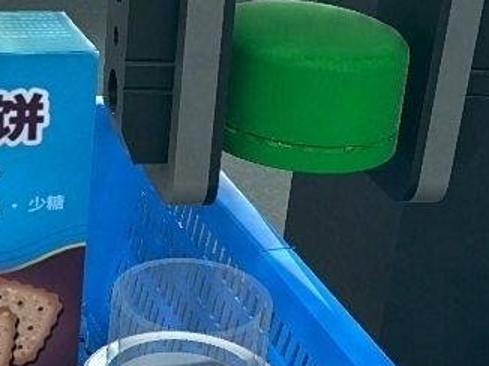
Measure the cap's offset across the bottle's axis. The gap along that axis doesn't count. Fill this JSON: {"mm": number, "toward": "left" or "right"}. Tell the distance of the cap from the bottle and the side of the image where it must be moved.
{"mm": 12.5, "toward": "left"}
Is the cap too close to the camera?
No.
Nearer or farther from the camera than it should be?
farther
